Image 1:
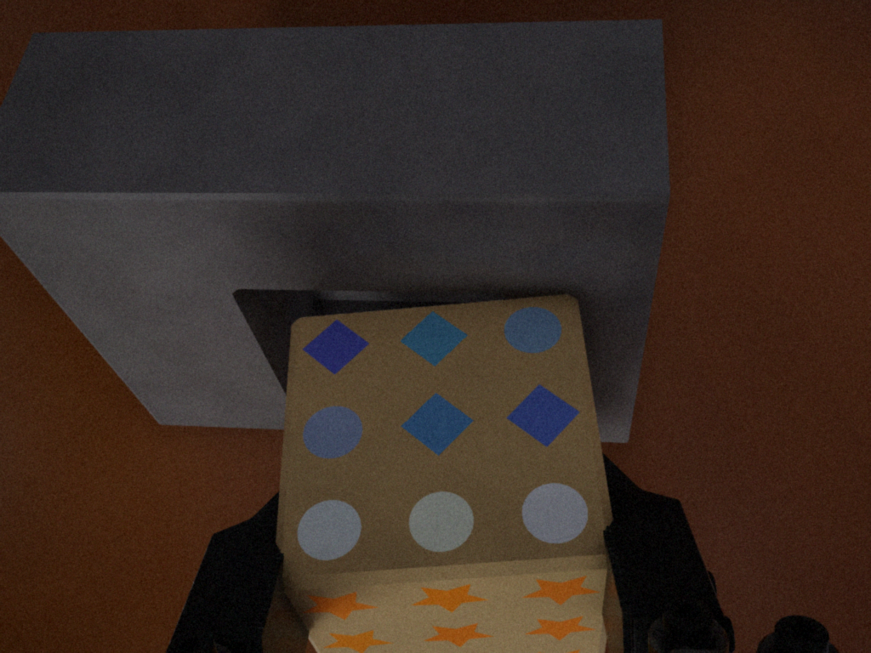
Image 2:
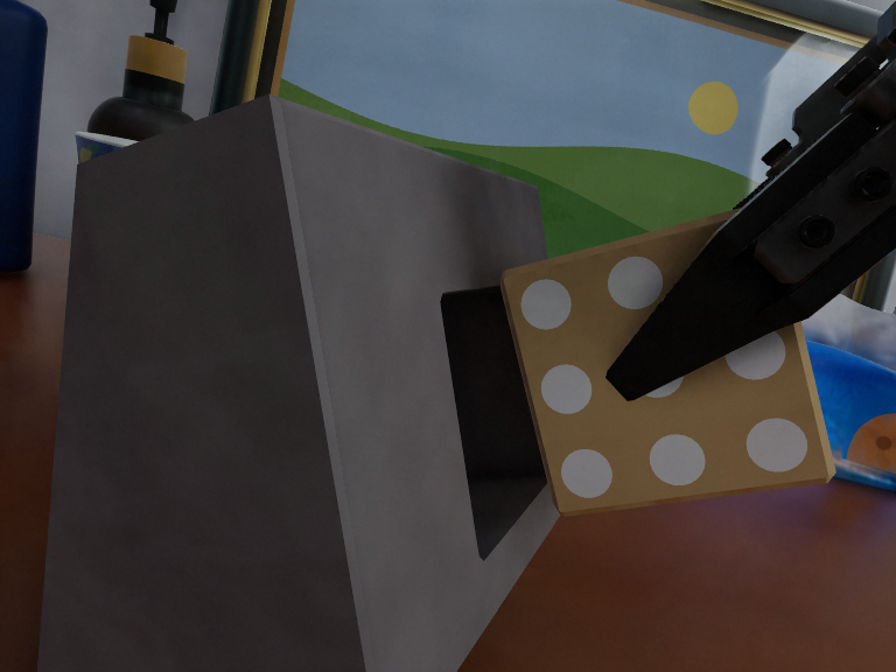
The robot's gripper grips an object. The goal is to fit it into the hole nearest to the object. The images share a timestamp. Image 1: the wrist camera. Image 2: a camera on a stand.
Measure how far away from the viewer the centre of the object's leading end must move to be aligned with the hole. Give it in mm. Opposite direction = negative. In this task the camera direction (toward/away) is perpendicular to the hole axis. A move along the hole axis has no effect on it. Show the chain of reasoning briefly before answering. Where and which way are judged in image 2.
Image 2: leading end at (543, 377), hole at (506, 401)
Image 1: leading end at (444, 378), hole at (386, 359)
Let g be the gap along the axis, d the offset away from image 2's camera, and s the offset downward in image 2
s ≈ -5.0 mm
In image 2 it looks 9.6 mm out along the axis: 0.93 g + 0.36 d + 0.01 s = 9.6
In image 1 it looks 12.4 mm across the axis (right is positive): 1.0 d + 0.04 s = 12.4
Solving: g = 5.5 mm, d = 12.6 mm
So: -12.6
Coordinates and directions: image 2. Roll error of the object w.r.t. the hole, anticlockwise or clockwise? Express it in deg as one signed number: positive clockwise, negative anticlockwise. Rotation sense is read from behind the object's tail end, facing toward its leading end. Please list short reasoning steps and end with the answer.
Across its leading end, its midline runs from (518, 273) to (568, 480)
Matched to the hole, that would run from (518, 273) to (568, 479)
So it's rolled about 0°
So: 0
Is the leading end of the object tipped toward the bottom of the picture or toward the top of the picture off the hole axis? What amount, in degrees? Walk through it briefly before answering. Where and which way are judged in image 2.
Leading end at (543, 377)
10 mm back along its center line: (583, 369)
If it were straight, that would be at (583, 373)
The difference has a component of 4.9 px toward the top of the picture
At about 4.14 px/mm, that's 4.9 / 4.14 = 1.2 mm
Its tail end leans asin(1.2 / 10) = 7° that way, so its leading end points toward the bottom of the picture
So: down, 7°
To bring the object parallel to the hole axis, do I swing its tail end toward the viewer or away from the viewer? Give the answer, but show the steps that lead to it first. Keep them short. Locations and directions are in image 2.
If it were straight, the object would be seen about 73° from end-on
It's seen about 80° from end-on
Its tail end leans 80 - 73 = 7° away from the viewer, so its leading end points toward the viewer
So: toward
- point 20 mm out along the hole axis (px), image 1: (375, 446)
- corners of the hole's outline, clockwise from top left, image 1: (229, 288), (507, 293), (517, 418), (294, 410)
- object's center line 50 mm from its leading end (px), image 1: (456, 617)
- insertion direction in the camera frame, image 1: [0.09, -0.86, 0.51]
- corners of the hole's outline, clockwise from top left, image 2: (438, 293), (525, 281), (553, 475), (480, 565)
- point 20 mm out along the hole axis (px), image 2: (592, 395)
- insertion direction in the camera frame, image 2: [-0.89, 0.11, 0.43]
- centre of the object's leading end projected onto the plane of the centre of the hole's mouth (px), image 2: (522, 379)
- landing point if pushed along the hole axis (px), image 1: (447, 355)
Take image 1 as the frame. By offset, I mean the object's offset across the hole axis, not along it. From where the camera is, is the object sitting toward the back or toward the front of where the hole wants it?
front
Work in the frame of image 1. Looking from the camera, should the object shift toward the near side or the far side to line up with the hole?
Far side
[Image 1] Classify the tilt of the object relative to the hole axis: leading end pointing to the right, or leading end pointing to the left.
left
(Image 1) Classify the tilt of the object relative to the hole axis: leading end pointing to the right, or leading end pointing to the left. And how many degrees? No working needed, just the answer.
left, 7°
